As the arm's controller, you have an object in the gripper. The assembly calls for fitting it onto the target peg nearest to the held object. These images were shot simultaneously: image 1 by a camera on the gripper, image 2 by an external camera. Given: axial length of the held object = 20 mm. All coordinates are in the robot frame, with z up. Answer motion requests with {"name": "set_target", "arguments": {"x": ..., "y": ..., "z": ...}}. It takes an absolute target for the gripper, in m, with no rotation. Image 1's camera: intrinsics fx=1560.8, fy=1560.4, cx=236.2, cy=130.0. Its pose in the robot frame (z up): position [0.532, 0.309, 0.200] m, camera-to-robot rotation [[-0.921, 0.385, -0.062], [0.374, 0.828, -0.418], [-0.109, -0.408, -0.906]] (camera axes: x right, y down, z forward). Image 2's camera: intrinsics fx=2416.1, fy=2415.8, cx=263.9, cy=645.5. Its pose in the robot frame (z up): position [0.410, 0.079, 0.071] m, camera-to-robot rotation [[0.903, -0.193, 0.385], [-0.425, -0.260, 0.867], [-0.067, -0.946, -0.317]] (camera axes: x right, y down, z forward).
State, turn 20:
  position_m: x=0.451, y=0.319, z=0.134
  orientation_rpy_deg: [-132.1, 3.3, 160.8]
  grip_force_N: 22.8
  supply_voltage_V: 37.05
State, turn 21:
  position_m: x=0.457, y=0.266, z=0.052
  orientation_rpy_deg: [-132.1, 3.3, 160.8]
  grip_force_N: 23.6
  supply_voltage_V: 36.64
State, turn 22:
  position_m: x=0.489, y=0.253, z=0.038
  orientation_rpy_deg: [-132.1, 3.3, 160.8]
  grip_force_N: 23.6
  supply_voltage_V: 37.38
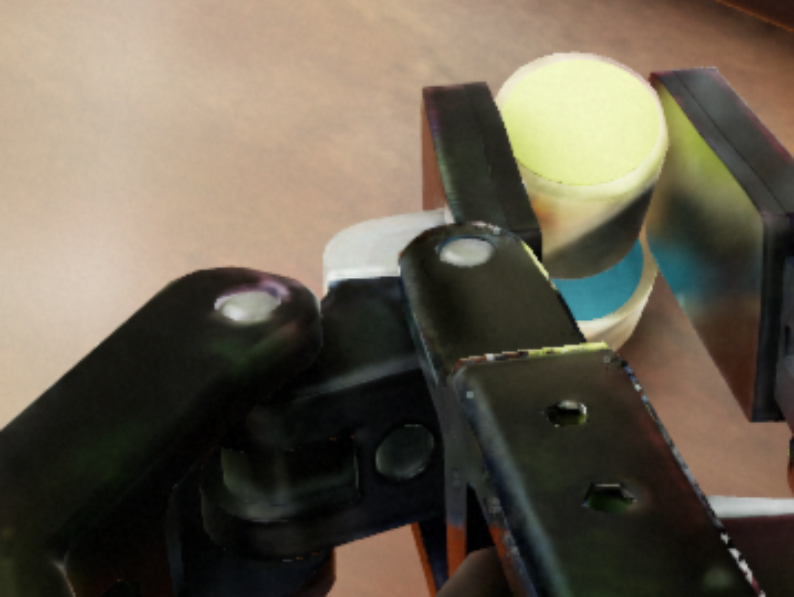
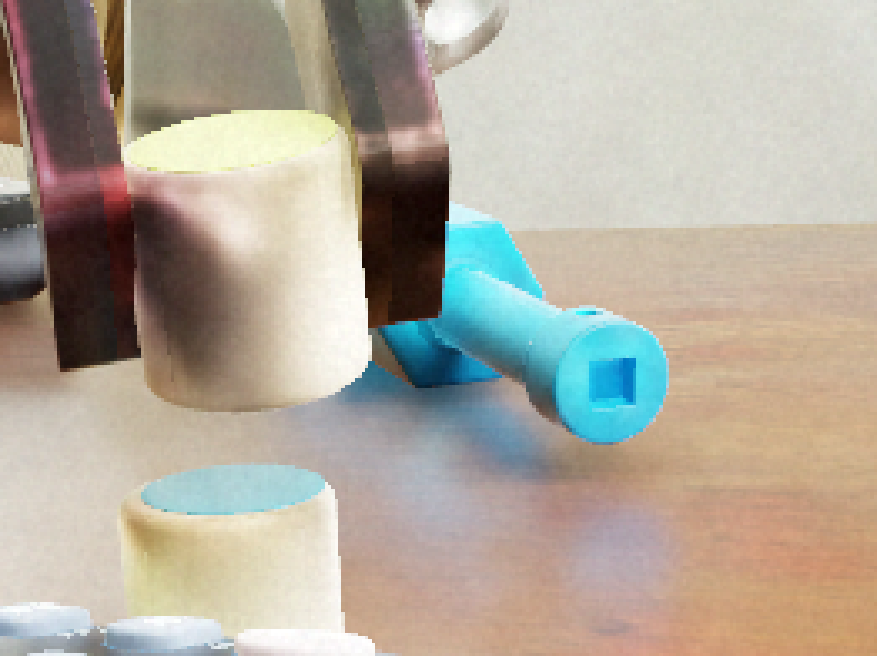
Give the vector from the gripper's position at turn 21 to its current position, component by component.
x=0.032, y=-0.013, z=-0.014
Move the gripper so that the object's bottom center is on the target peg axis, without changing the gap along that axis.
{"name": "set_target", "arguments": {"x": 0.486, "y": 0.255, "z": 0.038}}
